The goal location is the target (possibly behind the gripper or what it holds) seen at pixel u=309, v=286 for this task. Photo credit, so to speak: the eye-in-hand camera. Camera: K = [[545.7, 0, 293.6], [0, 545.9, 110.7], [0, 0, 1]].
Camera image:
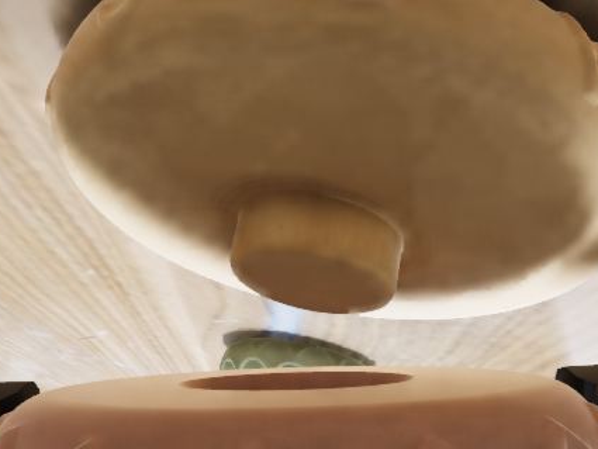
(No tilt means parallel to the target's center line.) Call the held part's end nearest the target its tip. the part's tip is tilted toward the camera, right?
yes
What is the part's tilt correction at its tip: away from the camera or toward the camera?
The tip needs 15° away from the camera.
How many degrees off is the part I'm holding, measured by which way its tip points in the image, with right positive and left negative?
-13°
